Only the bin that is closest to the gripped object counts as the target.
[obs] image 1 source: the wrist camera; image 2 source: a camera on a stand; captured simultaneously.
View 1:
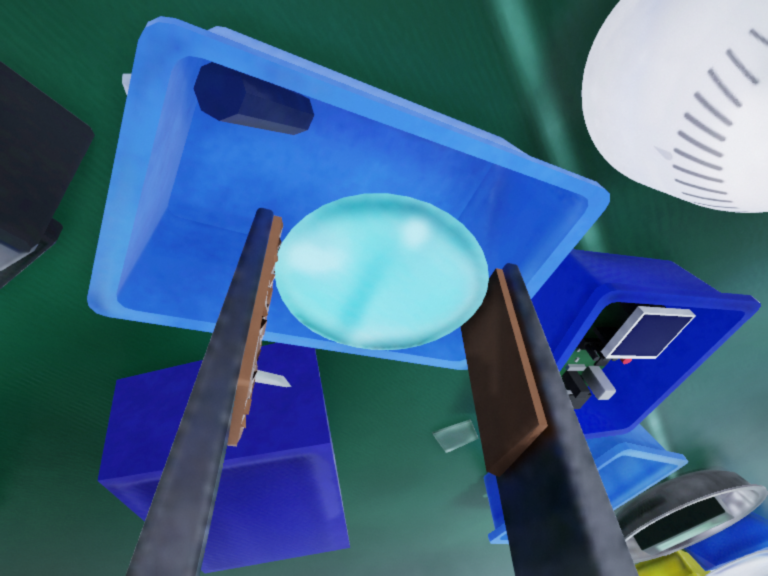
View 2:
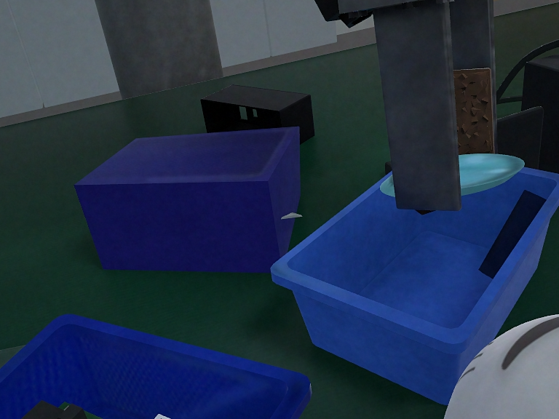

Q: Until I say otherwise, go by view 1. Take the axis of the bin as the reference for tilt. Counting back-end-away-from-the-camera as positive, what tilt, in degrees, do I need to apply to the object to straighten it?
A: -3.1 degrees
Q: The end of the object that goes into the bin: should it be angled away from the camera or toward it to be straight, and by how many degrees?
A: Away from the camera, 3.1°
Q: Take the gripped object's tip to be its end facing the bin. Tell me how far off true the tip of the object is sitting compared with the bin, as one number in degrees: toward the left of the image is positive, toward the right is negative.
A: -11.8°
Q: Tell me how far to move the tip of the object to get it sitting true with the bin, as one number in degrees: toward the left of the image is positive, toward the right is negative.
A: 11.8°
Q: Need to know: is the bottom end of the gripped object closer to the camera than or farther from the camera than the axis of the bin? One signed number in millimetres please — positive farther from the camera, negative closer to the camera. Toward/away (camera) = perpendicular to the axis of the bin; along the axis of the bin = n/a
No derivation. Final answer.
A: -5.2
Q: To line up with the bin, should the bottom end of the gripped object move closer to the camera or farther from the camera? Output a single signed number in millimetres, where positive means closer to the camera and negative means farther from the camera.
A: -5.2
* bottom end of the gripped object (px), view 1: (380,285)
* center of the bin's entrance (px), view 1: (368,250)
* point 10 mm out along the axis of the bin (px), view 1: (375,270)
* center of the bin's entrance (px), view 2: (434,222)
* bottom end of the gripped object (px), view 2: (446,179)
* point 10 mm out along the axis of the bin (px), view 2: (434,204)
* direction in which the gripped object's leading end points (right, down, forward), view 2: [0.18, 0.94, 0.29]
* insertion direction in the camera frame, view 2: [0.13, 0.86, 0.49]
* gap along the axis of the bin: 22.5 mm
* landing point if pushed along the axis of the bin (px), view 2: (445,220)
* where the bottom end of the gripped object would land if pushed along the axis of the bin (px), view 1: (364,238)
